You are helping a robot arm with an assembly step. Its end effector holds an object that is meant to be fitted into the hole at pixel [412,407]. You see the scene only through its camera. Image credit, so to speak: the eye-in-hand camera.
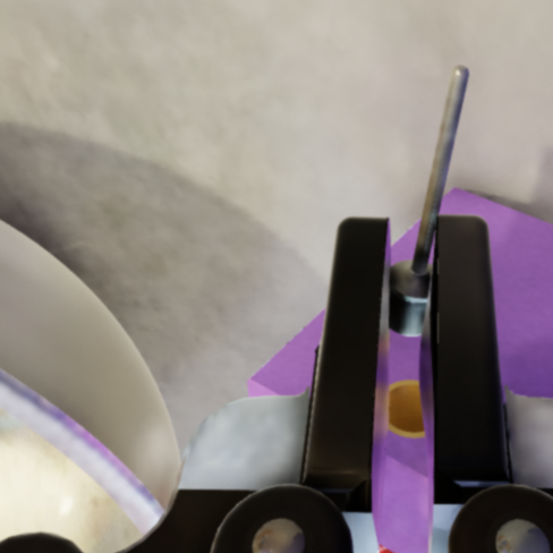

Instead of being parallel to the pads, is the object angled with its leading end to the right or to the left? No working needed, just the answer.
left
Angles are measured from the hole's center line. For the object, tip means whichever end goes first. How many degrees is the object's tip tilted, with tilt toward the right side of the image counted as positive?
-4°
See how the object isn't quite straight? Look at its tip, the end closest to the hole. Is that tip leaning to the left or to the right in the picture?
Left
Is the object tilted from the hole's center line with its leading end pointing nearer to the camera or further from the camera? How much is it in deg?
nearer, 1°
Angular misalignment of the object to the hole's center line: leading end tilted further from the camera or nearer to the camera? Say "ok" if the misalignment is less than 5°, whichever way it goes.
ok
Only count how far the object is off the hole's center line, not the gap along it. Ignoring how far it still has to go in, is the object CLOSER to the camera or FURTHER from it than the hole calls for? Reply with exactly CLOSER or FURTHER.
CLOSER
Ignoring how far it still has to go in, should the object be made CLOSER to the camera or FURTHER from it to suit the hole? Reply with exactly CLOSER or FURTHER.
FURTHER
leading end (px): (408, 320)
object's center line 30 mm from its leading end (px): (447, 133)
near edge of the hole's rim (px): (409, 432)
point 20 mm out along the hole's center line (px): (422, 324)
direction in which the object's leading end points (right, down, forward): [-0.15, 0.78, 0.60]
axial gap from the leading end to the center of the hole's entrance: 27.6 mm
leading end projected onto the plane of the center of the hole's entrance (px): (395, 441)
